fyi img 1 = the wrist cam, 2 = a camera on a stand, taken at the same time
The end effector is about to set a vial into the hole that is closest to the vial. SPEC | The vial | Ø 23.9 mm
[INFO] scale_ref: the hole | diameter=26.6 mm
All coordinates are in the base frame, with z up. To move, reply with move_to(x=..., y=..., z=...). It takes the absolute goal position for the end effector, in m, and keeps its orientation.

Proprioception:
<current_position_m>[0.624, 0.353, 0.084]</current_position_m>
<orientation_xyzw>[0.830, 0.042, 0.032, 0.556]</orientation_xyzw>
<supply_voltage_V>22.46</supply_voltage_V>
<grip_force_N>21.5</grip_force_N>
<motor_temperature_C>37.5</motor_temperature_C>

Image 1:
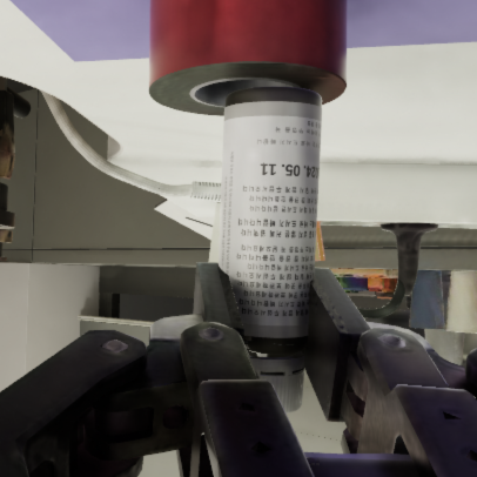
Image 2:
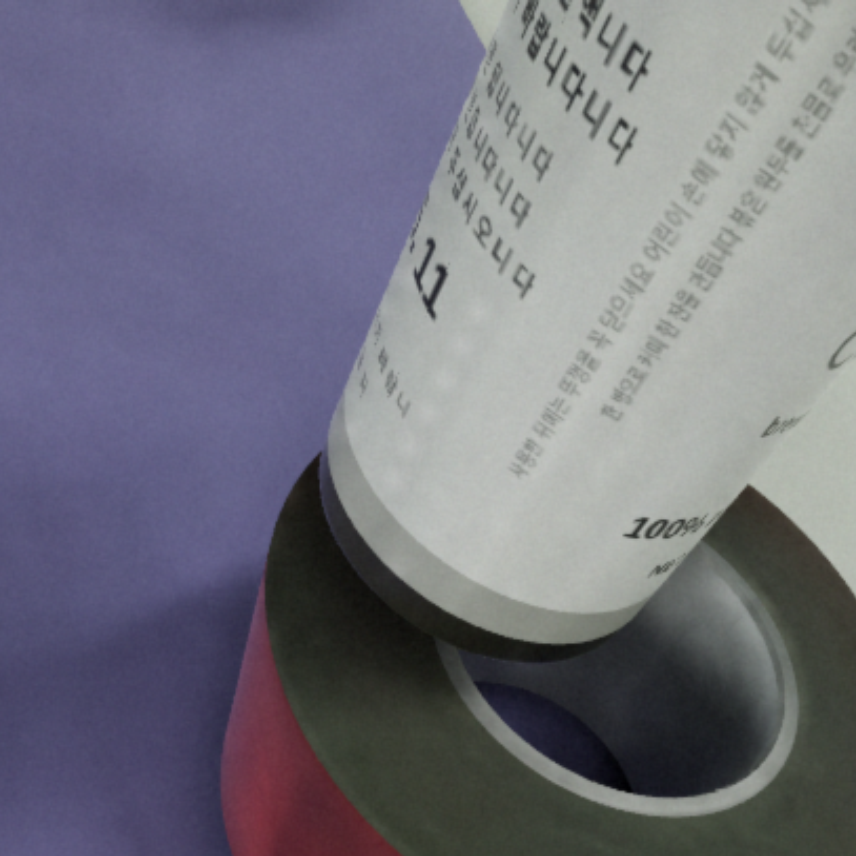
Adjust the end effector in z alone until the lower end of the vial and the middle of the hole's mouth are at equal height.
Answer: move_to(x=0.624, y=0.353, z=0.081)
